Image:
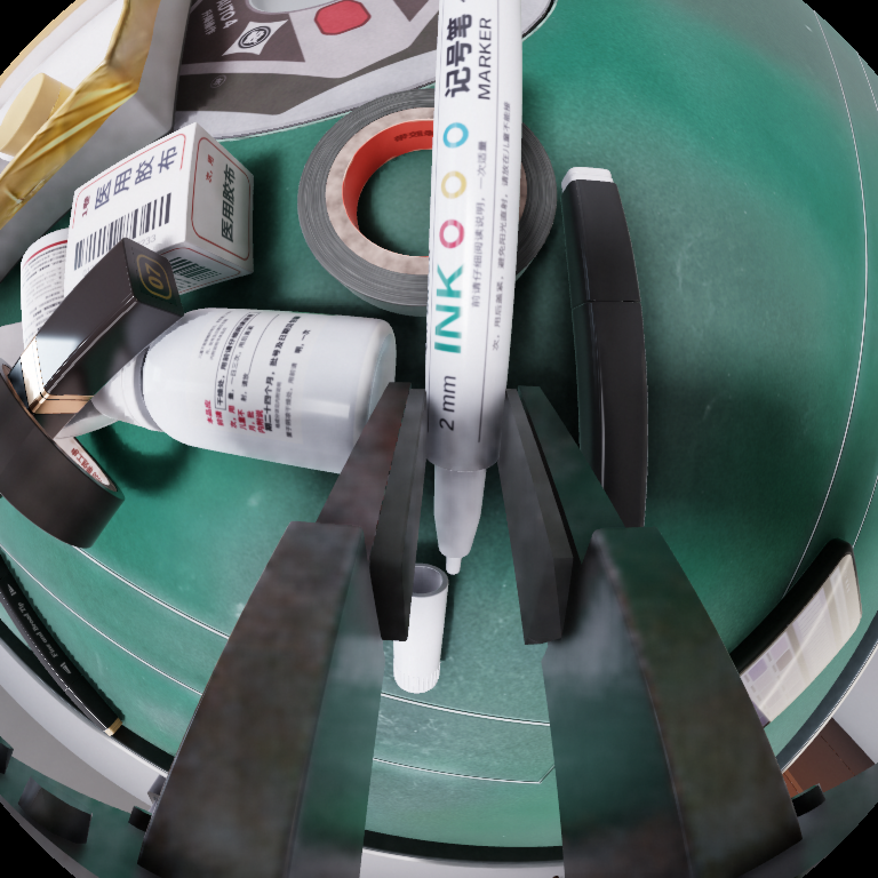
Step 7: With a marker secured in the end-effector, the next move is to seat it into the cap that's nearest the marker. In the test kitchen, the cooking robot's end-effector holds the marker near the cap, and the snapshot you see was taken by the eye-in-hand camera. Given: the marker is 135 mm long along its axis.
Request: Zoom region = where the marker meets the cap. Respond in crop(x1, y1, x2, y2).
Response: crop(360, 460, 560, 660)
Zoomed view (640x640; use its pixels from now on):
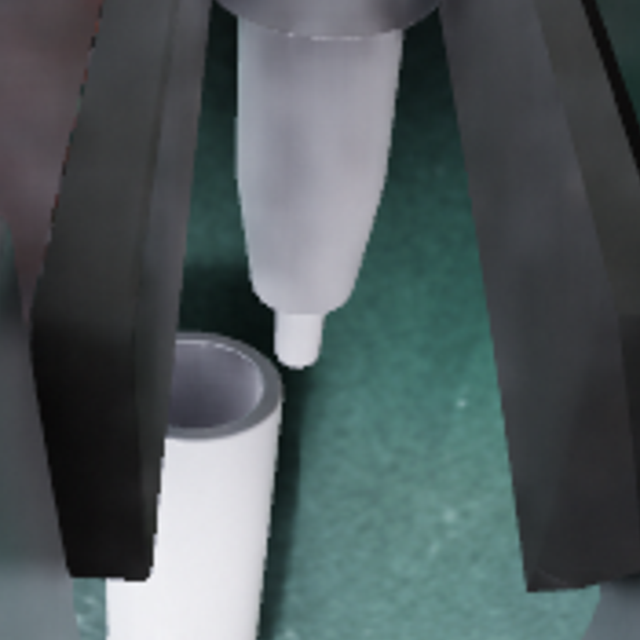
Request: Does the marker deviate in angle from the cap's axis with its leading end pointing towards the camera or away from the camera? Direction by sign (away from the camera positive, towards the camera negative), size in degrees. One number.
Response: 7
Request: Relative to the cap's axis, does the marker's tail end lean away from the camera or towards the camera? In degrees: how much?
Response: towards, 7°
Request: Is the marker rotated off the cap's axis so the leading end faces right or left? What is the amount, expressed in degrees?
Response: right, 1°
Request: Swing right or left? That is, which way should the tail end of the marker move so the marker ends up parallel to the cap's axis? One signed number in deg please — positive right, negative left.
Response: 1
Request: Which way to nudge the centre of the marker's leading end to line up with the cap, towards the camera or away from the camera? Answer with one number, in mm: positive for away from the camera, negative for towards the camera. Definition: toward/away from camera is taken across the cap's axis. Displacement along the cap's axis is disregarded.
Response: 4.3
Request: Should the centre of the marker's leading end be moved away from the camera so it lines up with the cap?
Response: yes
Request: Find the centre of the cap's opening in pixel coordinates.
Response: (192, 382)
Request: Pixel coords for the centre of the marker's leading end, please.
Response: (296, 362)
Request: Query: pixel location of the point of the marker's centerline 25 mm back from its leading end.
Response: (317, 82)
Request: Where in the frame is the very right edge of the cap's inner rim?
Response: (261, 387)
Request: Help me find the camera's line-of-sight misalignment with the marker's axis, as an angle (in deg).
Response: 46°
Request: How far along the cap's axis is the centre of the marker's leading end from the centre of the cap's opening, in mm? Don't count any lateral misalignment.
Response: 6.1 mm
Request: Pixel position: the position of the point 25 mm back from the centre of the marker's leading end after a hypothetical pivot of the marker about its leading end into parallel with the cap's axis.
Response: (323, 61)
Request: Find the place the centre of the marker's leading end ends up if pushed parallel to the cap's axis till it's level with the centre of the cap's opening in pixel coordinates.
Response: (290, 423)
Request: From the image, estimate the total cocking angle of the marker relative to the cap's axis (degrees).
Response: 7°
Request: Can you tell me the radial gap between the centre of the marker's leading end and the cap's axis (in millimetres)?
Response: 9.1 mm
